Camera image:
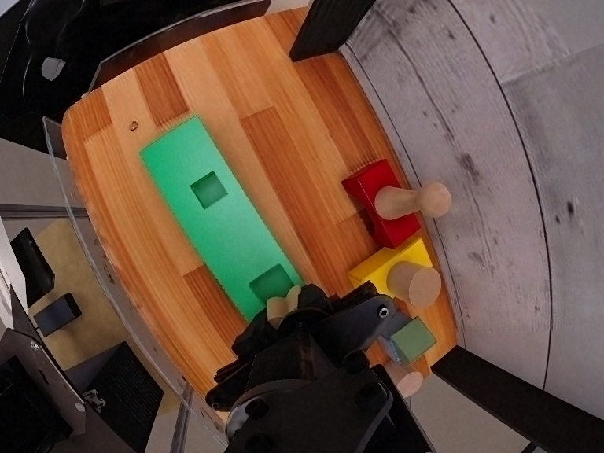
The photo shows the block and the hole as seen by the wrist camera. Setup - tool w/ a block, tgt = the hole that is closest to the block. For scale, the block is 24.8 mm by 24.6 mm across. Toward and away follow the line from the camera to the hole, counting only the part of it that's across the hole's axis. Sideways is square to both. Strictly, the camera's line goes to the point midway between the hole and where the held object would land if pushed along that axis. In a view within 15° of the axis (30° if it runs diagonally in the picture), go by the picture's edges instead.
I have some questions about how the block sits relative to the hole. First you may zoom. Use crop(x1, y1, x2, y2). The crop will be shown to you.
crop(220, 250, 350, 380)
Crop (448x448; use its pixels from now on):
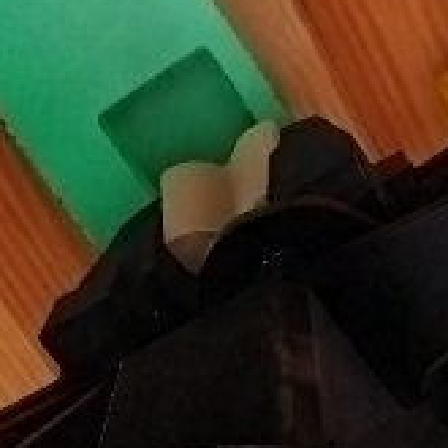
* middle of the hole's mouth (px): (186, 133)
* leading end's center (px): (244, 193)
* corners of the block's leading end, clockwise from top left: (157, 173), (271, 115), (327, 211), (218, 265)
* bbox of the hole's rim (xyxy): [93, 42, 276, 221]
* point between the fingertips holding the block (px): (253, 212)
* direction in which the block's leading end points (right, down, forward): [-0.14, -0.22, 0.97]
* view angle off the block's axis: 30 deg
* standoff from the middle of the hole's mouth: 0.5 cm
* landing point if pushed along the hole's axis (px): (239, 186)
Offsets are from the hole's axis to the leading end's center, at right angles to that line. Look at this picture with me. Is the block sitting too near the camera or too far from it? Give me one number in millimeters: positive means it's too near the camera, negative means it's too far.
-15 mm
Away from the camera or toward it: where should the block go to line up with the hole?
Toward it
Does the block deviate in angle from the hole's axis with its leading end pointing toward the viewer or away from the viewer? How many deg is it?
toward, 7 deg
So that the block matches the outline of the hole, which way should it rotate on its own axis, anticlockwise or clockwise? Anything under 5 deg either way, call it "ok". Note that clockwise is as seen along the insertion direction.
ok
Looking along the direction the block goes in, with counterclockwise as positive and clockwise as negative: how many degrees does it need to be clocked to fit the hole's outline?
4°
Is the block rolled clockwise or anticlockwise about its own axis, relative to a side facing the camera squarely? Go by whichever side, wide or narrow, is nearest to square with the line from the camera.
anticlockwise
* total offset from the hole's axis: 1.5 cm
